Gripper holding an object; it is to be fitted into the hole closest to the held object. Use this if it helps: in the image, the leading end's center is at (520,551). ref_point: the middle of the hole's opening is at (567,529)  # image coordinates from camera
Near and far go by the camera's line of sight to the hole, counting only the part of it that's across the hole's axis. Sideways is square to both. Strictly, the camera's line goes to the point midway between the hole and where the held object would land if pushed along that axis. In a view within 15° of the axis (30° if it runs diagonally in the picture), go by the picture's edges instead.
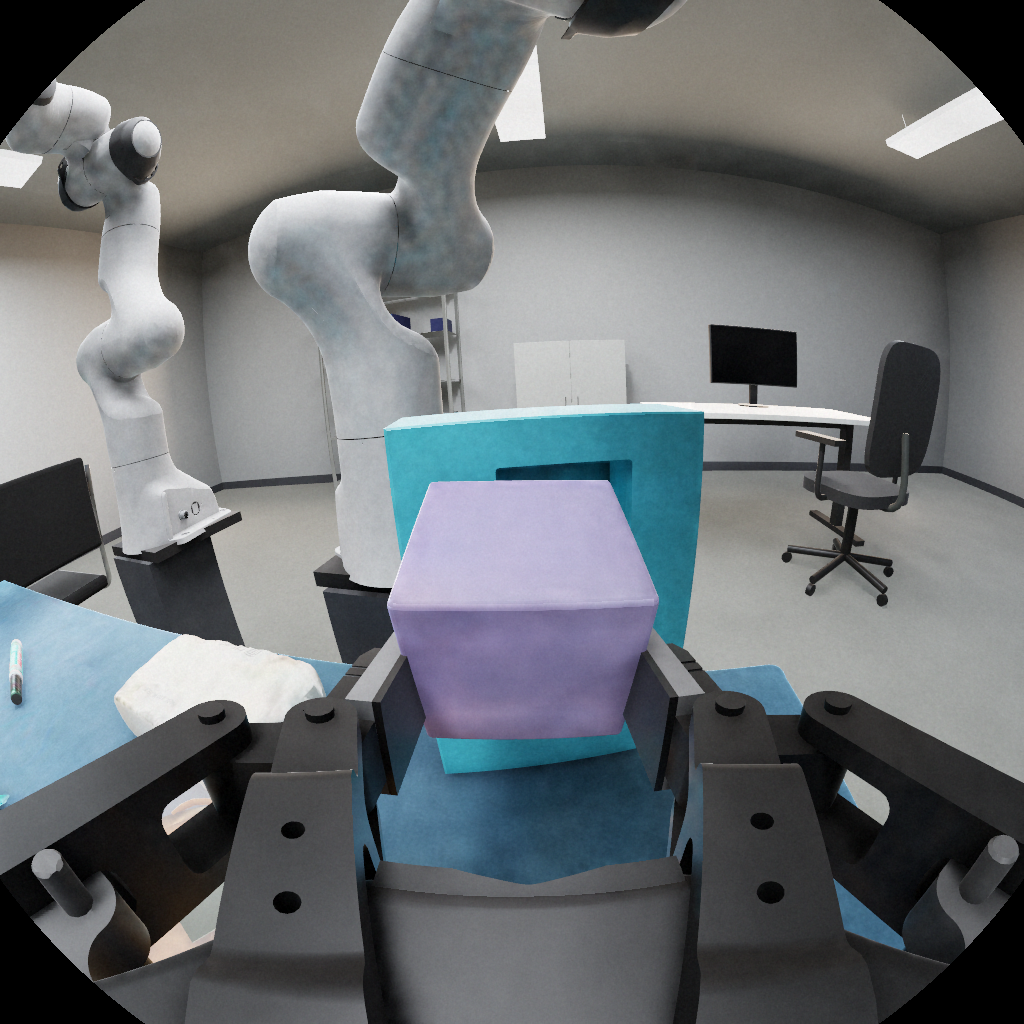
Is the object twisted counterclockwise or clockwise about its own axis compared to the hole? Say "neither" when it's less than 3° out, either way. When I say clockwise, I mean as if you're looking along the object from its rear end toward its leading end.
neither
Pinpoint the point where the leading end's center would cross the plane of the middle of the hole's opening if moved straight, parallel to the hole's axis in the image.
(510,521)
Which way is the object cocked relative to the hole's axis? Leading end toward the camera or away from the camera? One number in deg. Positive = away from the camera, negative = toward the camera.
-10.0
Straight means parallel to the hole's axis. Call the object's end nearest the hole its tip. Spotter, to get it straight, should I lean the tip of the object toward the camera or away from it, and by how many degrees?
Away from the camera, 10.0°
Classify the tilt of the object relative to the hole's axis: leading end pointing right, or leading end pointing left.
Right
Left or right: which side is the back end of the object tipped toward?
Left
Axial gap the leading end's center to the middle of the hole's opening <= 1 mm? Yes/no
No
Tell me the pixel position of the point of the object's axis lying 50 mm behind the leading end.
(522,686)
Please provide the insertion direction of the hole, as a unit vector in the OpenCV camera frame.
[-0.10, -0.30, 0.95]
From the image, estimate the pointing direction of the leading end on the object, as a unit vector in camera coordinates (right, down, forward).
[0.00, -0.52, 0.86]
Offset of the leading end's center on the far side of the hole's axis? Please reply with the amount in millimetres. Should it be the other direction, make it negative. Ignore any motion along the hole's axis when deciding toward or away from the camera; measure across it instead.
-13.2
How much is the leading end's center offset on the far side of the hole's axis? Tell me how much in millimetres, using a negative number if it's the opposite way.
-13.2
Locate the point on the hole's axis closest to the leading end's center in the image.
(588,560)
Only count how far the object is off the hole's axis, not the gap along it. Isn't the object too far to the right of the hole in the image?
No
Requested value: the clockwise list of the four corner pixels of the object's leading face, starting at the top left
(429,480), (608,477), (594,608), (448,611)
